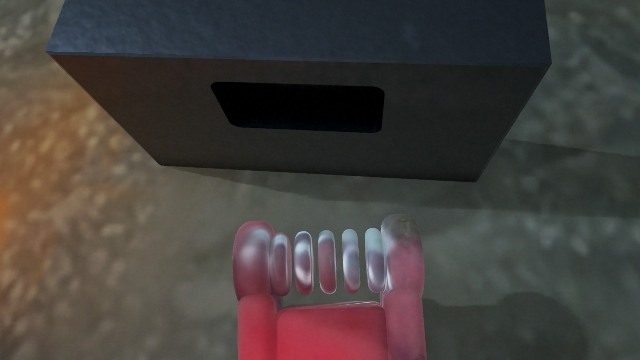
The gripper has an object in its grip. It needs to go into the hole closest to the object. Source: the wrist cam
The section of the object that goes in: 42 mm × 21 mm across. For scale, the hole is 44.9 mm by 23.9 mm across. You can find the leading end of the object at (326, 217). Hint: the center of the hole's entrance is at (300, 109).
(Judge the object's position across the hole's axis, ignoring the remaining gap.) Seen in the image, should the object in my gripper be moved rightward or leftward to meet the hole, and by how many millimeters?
Leftward, 10 mm
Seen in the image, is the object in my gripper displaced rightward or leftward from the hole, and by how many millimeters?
Rightward, 10 mm
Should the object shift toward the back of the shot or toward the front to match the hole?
Toward the back
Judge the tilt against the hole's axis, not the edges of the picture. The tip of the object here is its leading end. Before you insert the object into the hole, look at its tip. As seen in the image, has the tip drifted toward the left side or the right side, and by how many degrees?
The left side, 8.3 degrees
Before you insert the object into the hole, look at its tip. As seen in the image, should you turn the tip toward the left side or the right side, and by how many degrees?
The right side, 8.3 degrees
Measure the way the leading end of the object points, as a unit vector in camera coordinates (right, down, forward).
[-0.04, -0.98, 0.18]
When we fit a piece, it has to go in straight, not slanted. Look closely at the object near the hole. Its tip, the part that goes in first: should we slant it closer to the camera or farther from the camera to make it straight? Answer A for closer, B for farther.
B
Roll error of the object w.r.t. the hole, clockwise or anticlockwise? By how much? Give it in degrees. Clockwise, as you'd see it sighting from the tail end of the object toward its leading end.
clockwise, 1.5°
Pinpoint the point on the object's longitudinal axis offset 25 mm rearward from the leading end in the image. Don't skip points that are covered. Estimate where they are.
(331, 325)
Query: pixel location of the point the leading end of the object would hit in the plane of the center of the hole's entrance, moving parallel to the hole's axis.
(336, 106)
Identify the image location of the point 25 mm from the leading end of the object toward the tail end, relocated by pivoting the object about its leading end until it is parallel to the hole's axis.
(316, 326)
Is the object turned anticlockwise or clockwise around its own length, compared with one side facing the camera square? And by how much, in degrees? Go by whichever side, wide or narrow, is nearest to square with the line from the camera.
anticlockwise, 2.5°
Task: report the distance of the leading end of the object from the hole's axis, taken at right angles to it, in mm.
10 mm
